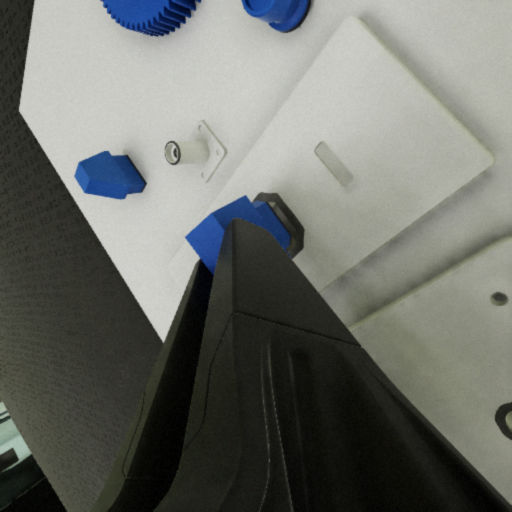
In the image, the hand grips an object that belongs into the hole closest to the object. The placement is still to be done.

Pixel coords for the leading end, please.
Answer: [270, 224]
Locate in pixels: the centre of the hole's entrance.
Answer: [276, 225]
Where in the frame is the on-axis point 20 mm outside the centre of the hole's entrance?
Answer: [237, 238]
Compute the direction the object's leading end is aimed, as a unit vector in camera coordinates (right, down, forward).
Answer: [0.48, -0.40, 0.78]
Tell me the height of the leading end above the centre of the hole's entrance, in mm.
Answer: 7.5 mm
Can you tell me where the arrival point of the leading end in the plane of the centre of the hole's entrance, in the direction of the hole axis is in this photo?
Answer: [283, 220]
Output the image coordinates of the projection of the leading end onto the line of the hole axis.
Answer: [263, 229]
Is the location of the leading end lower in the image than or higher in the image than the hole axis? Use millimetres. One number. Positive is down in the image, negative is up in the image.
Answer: -0.8
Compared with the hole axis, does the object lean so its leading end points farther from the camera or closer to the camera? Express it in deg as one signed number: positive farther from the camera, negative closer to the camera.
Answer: +4
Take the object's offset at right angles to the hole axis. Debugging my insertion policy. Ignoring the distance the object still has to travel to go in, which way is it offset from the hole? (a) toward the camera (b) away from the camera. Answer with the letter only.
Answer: a
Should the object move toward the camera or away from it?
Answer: away
